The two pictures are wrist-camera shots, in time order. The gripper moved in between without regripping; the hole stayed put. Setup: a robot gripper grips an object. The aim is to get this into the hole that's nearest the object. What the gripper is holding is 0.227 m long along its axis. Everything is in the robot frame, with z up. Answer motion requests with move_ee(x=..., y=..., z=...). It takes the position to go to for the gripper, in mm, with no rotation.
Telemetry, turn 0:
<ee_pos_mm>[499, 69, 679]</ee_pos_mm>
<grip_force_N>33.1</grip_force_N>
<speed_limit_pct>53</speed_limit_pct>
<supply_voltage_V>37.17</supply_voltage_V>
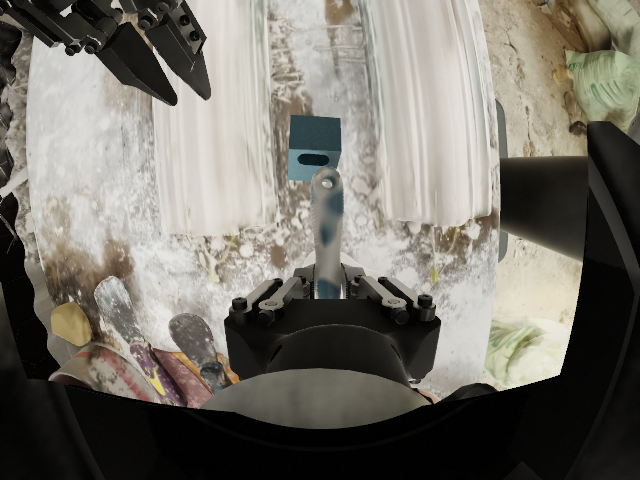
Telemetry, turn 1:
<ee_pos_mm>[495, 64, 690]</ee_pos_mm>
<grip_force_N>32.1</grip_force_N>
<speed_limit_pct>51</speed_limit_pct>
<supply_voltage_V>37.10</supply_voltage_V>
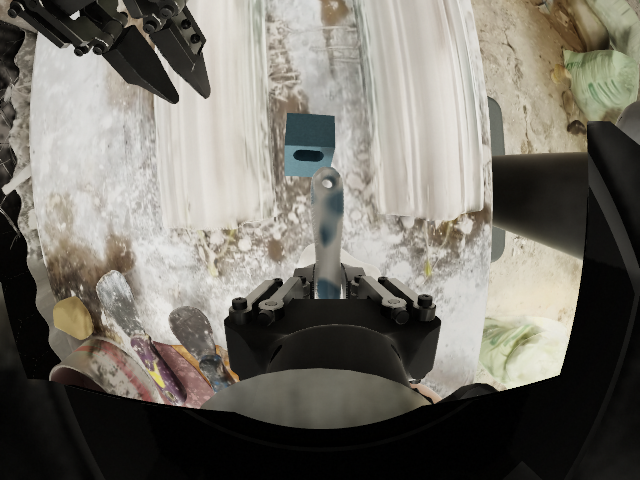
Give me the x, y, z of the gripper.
[495, 64, 690]
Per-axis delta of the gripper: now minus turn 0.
[-4, -5, 11]
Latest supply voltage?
37.10 V
